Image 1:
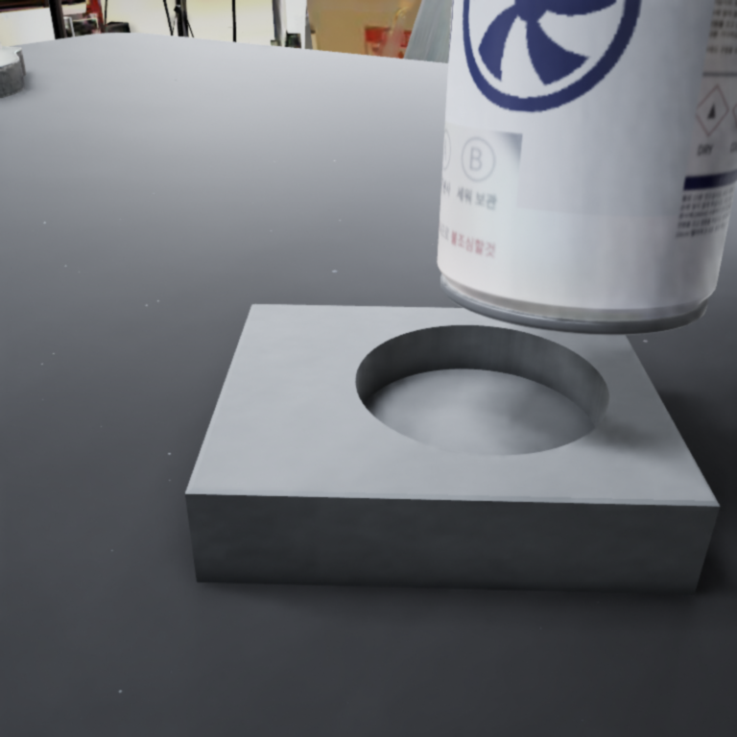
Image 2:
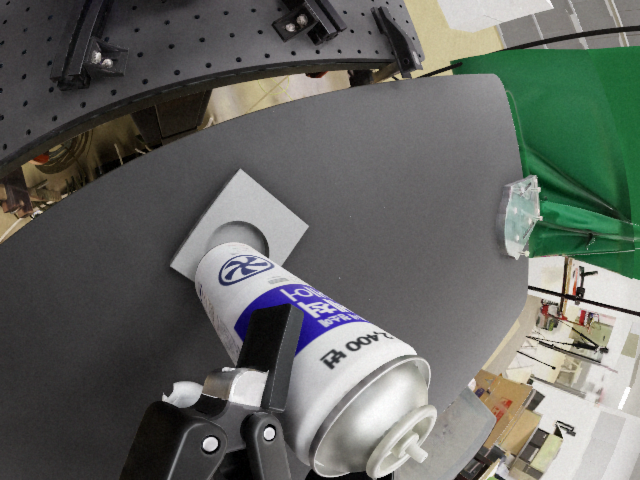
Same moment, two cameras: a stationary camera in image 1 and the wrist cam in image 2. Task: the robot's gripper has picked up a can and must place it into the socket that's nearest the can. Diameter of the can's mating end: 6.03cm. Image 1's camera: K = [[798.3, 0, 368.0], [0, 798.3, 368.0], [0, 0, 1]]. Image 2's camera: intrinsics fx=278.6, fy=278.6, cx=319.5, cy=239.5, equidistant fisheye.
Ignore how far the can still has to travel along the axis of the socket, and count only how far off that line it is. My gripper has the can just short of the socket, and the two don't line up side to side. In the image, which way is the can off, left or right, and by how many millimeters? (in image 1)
Right, 18 mm
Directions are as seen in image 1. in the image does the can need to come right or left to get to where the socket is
left
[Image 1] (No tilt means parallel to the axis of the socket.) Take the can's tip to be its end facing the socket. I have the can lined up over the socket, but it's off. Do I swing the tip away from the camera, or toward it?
Away from the camera.
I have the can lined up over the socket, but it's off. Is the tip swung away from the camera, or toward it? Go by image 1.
Toward the camera.
